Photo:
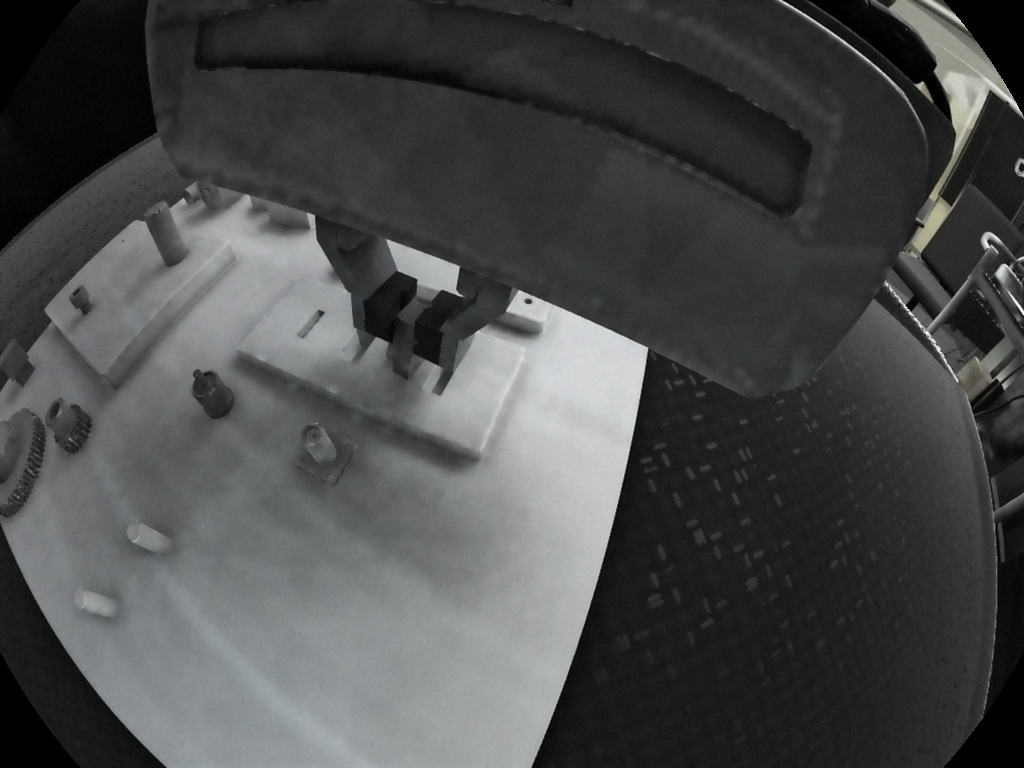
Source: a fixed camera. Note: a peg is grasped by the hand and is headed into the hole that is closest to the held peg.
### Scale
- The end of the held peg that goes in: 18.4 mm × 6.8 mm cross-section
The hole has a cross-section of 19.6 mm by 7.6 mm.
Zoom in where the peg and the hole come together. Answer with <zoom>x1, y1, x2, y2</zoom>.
<zoom>340, 280, 480, 420</zoom>
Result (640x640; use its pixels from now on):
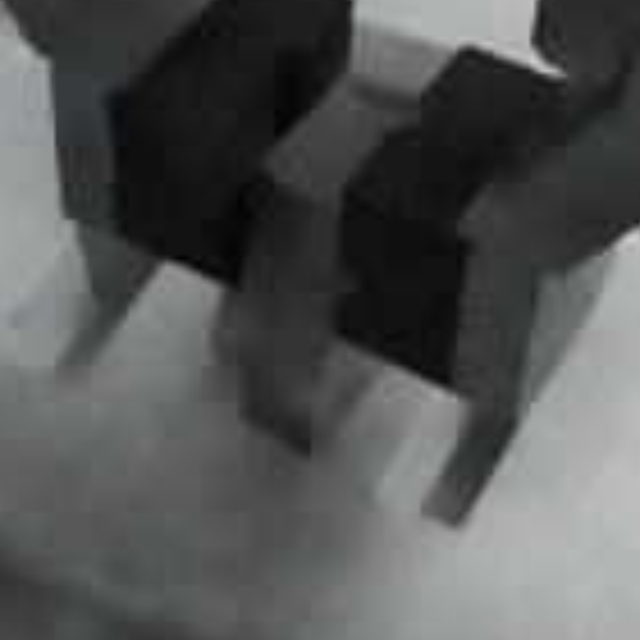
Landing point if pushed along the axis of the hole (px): x=344, y=375
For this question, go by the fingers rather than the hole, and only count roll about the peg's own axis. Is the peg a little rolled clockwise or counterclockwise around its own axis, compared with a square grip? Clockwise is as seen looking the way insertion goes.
Clockwise
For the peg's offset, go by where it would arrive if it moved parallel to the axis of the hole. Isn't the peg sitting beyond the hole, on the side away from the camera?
Yes
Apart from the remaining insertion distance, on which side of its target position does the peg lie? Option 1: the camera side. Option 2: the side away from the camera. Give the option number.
2
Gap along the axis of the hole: 1.9 mm
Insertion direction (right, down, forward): [-0.10, 0.58, 0.81]
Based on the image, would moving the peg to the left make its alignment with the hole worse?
Yes
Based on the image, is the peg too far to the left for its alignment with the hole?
Yes
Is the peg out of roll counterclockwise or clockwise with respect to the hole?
Clockwise
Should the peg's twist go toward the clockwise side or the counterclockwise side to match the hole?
counterclockwise
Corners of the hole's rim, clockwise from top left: x=480, y=324, x=561, y=352, x=459, y=530, x=373, y=498
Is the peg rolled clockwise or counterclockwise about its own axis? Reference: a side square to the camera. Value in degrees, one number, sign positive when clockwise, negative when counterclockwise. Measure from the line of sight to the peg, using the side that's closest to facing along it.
+35
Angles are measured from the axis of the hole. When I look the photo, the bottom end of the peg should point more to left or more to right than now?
right
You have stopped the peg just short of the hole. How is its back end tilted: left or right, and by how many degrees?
Right, 6°
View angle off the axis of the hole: 37°
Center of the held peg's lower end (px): x=342, y=361
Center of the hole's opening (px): x=469, y=423
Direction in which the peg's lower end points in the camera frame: [-0.21, 0.52, 0.83]
